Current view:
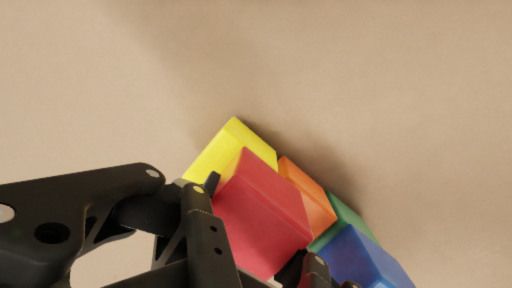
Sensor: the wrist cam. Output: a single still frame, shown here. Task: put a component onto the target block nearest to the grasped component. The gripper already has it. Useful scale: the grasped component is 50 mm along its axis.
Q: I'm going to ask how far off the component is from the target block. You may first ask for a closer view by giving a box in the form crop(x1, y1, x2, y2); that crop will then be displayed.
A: crop(130, 28, 390, 288)
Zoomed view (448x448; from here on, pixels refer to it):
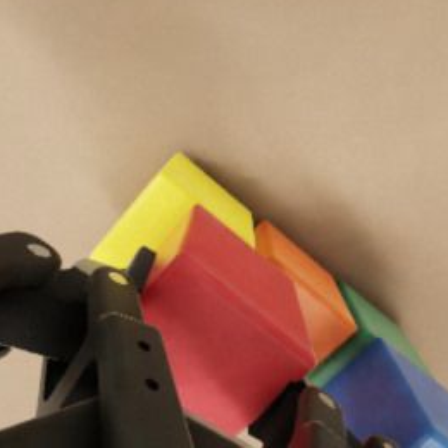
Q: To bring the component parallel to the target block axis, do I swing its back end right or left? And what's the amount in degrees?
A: 0 degrees
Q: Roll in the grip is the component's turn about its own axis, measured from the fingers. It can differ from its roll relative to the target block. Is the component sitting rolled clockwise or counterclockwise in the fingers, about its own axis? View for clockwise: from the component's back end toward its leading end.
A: Clockwise
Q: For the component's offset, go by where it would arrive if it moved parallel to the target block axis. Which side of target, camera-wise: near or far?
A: Far.
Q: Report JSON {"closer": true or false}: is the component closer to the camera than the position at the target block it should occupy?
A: {"closer": false}
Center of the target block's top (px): (170, 254)
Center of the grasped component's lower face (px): (205, 285)
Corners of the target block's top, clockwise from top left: (161, 170), (257, 250), (179, 330), (86, 259)
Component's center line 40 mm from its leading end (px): (196, 348)
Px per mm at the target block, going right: 2.5
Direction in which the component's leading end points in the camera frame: [0.05, -0.27, 0.96]
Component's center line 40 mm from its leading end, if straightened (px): (195, 347)
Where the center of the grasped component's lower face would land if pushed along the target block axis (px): (206, 278)
